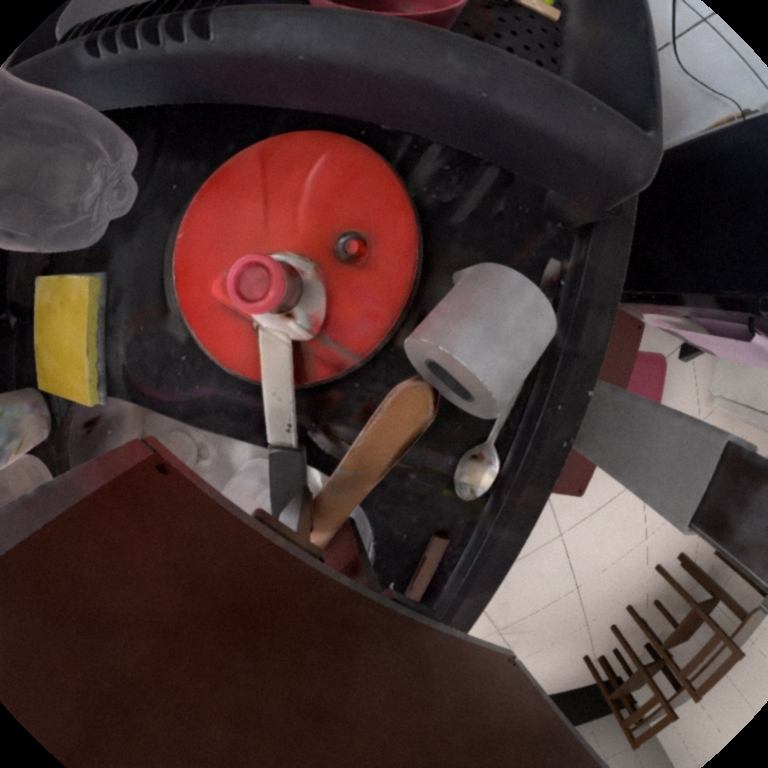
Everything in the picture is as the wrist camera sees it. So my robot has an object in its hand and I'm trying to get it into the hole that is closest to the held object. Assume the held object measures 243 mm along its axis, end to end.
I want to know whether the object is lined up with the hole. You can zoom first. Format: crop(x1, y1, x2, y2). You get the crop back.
crop(320, 330, 520, 530)
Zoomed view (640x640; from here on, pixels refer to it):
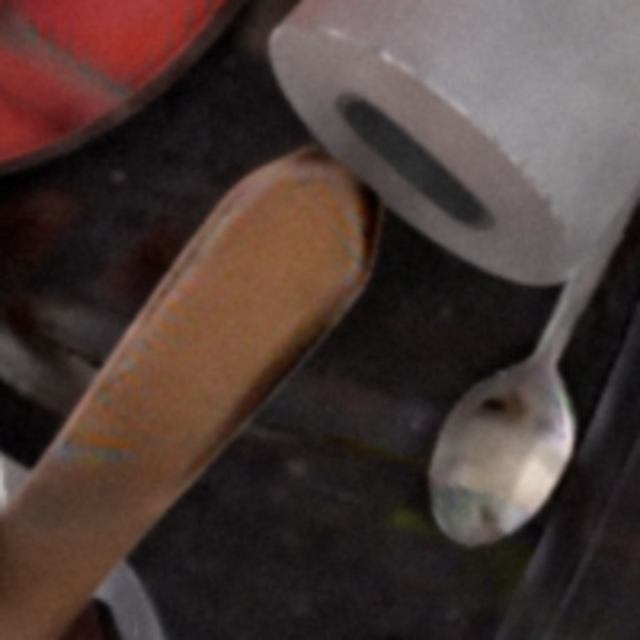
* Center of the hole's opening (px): (414, 163)
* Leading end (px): (346, 174)
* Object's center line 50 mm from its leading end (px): (162, 411)
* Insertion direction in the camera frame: [0.65, -0.74, 0.18]
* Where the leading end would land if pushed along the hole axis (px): (367, 150)
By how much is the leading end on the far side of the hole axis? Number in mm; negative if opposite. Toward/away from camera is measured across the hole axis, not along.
11.1
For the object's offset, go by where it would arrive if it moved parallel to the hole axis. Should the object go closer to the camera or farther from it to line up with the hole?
Closer
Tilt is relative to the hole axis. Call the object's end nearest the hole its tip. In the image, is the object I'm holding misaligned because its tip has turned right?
No
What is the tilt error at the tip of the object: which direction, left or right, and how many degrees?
Left, 3°
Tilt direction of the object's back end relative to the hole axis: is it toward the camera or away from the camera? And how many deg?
Toward, 1°
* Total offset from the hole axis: 13.3 mm
